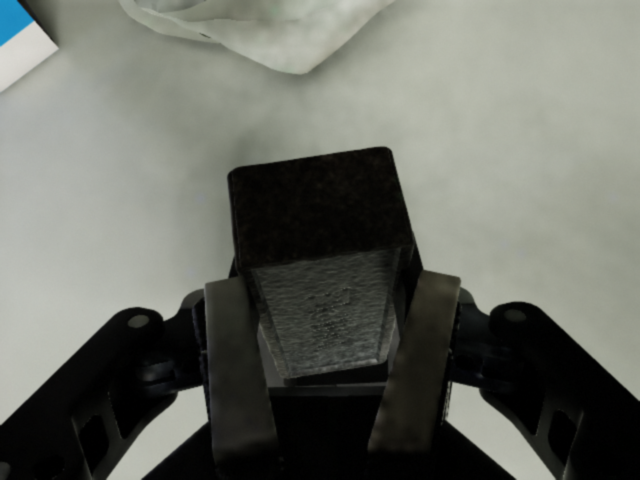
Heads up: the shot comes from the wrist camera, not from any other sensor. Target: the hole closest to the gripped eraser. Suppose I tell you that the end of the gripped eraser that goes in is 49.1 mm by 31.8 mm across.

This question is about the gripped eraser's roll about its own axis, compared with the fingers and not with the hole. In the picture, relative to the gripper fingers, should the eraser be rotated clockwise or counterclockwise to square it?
It should be rotated clockwise.
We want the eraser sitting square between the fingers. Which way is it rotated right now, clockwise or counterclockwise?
Right now it's rotated counterclockwise, by 8°.
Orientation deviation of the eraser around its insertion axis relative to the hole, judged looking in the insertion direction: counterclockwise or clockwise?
counterclockwise
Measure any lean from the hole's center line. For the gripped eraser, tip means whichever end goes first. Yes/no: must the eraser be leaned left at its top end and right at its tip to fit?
yes
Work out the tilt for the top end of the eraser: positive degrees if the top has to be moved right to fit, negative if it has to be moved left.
-9°
